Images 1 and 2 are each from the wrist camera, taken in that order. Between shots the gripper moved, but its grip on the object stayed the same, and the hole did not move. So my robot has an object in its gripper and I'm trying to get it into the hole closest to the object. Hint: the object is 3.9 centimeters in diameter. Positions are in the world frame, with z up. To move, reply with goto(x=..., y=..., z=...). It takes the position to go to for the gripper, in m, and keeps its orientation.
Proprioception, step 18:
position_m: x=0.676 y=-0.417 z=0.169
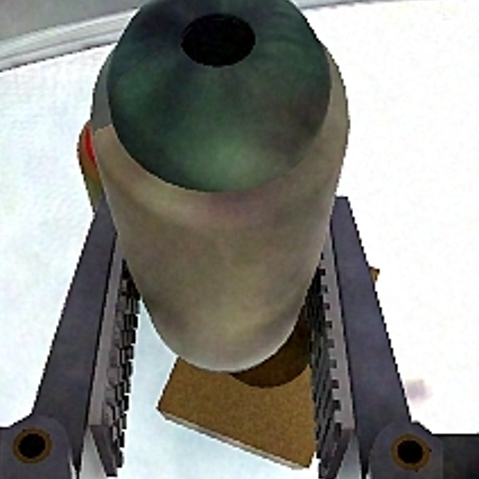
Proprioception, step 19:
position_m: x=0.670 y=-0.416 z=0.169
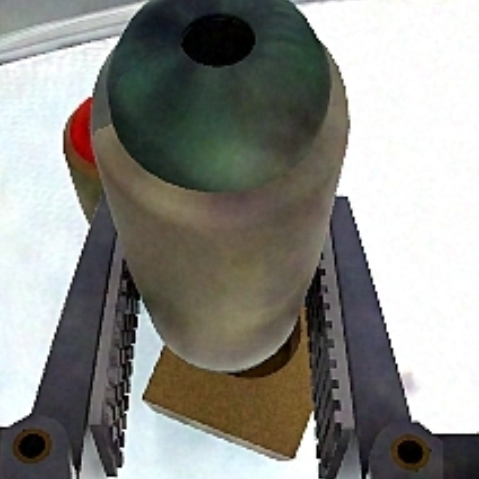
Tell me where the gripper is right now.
x=0.670 y=-0.416 z=0.169
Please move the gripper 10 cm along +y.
goto(x=0.670, y=-0.316, z=0.169)
